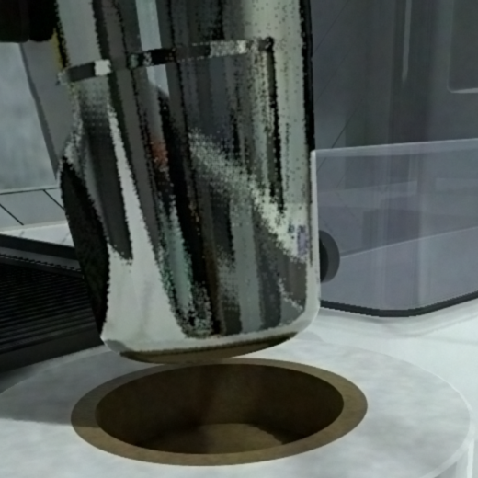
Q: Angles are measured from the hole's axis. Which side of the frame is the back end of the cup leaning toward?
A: Left

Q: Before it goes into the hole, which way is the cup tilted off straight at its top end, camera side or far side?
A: Far side

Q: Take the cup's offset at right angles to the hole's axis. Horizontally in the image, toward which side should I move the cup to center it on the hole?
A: The right.

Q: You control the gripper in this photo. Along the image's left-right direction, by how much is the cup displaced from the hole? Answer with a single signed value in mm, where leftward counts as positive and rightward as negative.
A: +0.7 mm

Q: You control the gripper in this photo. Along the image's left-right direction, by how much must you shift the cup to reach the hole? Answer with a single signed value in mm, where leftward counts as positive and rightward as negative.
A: -0.7 mm

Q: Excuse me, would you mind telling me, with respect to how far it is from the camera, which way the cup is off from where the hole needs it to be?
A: Too far from the camera
